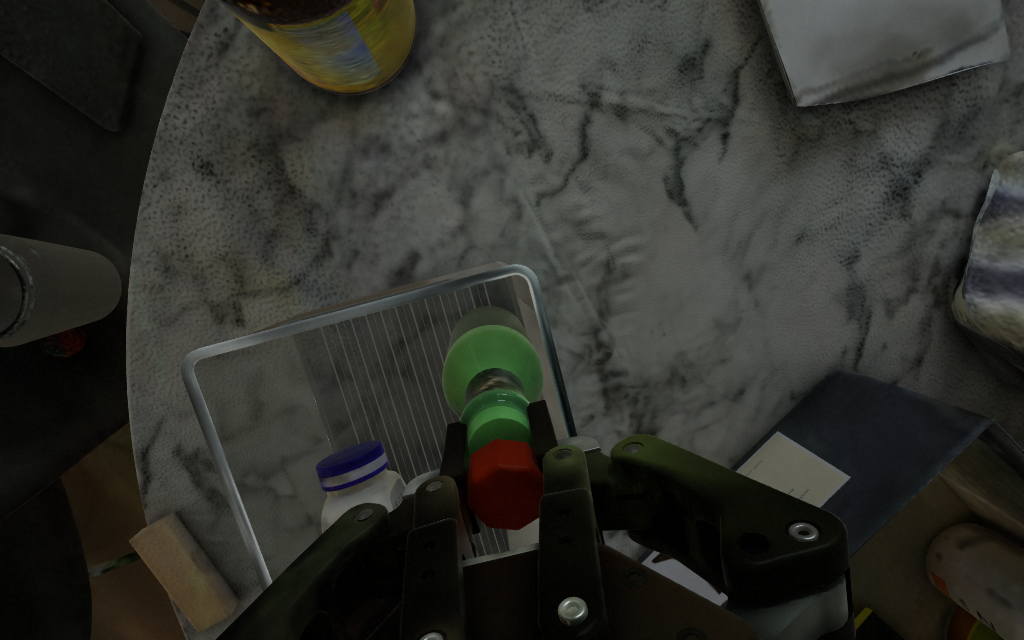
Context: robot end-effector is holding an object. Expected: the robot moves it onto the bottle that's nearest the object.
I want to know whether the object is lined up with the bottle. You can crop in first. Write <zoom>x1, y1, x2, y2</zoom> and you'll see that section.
<zoom>420, 350, 590, 520</zoom>
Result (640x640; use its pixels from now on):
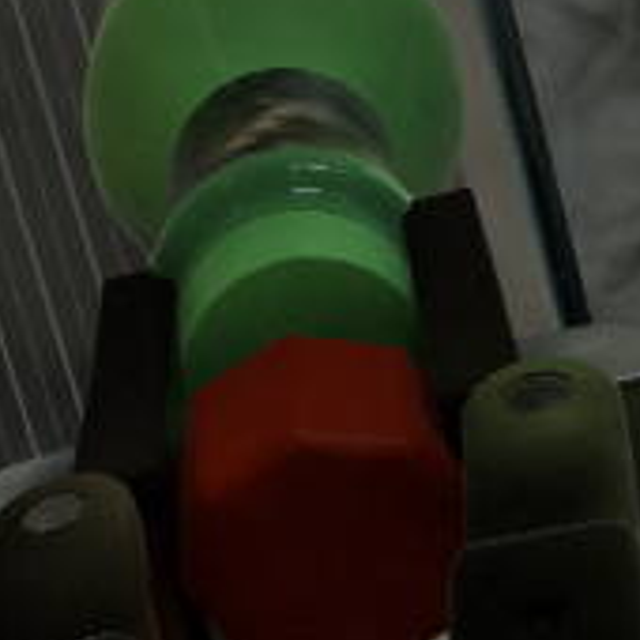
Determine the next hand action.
Tilt the object's tail end 12 deg toward the camera, pivoting on its leading end. Shift the object 4 mm toward the camera. Then slide it straight on.
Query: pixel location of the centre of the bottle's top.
(310,379)
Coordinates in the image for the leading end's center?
(321,459)
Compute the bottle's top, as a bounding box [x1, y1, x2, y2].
[180, 256, 437, 501]
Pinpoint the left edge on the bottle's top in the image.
(181,396)
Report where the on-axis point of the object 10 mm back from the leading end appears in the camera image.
(330,537)
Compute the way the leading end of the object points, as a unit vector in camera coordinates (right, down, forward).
[-0.08, -0.35, 0.93]
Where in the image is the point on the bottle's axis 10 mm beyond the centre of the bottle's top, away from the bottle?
(316,427)
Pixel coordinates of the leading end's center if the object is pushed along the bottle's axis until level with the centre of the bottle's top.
(317,427)
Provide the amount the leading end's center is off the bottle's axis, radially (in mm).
4 mm
